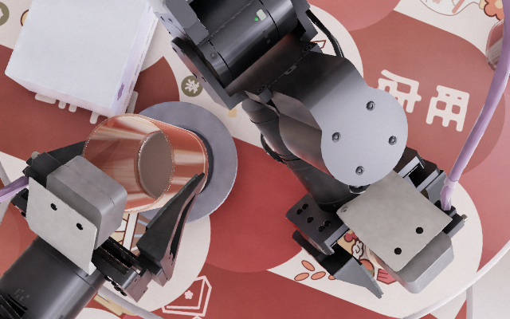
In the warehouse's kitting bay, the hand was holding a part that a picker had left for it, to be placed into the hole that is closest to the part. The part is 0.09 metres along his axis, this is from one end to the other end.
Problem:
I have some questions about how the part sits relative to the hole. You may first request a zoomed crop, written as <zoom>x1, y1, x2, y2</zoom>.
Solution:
<zoom>110, 90, 280, 260</zoom>
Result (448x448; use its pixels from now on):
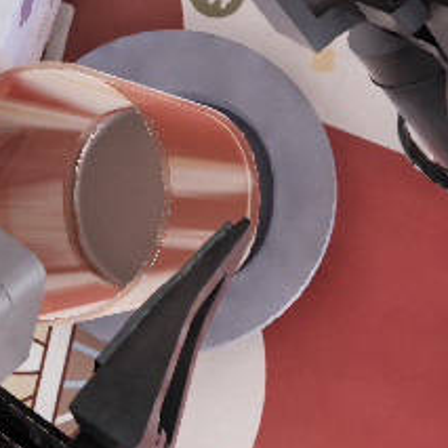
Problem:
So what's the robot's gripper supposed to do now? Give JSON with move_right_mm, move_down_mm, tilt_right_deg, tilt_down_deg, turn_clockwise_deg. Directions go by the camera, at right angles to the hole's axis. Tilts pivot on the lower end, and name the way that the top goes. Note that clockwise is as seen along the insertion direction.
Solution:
{"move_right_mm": 1.3, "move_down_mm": -4.0, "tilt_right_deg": 16, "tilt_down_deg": -4, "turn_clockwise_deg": 0}
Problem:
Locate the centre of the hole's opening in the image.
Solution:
(173, 190)
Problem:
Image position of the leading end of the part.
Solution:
(166, 199)
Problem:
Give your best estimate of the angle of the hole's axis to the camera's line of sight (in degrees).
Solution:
7
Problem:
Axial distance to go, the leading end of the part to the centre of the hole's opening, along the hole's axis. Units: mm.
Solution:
Hard to tell from nearly end-on: about 0 to 46 mm. A look from the side would help.
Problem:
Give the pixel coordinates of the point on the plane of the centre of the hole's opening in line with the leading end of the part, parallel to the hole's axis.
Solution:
(169, 202)
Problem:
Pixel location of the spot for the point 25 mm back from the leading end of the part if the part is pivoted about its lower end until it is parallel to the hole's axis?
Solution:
(159, 192)
